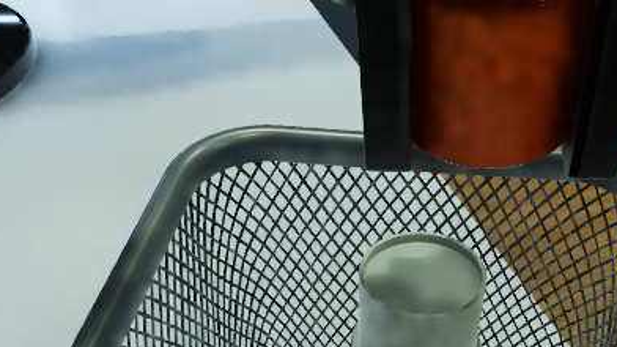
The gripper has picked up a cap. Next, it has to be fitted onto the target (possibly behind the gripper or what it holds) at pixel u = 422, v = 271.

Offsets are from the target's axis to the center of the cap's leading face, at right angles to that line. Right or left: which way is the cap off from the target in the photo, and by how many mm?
Right, 7.3 mm
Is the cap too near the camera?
No
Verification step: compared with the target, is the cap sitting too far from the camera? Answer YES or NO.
YES
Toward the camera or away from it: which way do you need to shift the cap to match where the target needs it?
Toward
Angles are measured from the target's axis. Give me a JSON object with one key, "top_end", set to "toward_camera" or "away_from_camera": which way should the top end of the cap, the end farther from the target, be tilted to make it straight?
{"top_end": "away_from_camera"}
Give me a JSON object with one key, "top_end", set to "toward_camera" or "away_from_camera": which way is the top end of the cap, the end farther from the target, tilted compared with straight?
{"top_end": "toward_camera"}
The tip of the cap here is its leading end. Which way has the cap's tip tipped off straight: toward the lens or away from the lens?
Away from the lens, by 5°.
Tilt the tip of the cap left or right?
Left
